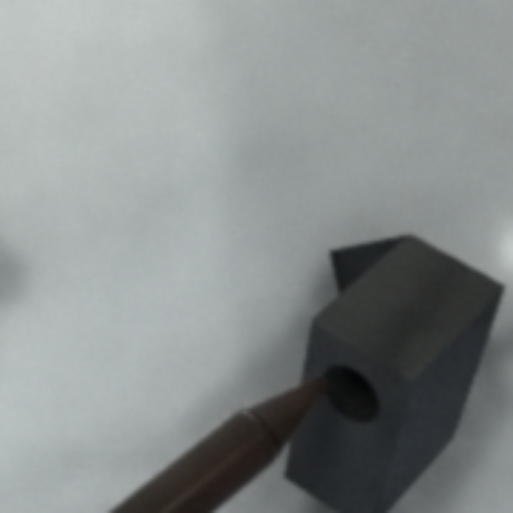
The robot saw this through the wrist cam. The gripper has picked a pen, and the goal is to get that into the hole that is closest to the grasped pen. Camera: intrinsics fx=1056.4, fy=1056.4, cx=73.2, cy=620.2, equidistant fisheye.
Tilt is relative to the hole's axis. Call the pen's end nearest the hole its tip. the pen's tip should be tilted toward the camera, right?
no

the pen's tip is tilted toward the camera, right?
yes

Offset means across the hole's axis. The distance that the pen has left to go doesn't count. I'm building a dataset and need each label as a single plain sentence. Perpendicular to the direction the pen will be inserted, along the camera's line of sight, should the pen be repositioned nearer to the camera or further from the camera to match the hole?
It should be repositioned further from the camera.

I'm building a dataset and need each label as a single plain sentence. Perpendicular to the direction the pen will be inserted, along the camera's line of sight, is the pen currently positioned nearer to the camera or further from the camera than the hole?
It is positioned nearer to the camera.

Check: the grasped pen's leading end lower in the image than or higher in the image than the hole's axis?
higher

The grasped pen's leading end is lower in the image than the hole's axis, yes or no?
no
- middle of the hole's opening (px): (350, 394)
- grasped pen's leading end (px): (324, 380)
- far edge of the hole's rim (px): (334, 408)
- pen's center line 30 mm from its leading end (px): (194, 485)
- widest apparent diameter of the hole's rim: 69 px
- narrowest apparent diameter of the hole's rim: 44 px
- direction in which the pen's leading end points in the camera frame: [0.75, -0.62, 0.21]
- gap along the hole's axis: 5.0 mm
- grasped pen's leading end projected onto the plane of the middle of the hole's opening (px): (340, 364)
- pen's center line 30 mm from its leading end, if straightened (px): (212, 485)
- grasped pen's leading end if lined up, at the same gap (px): (334, 410)
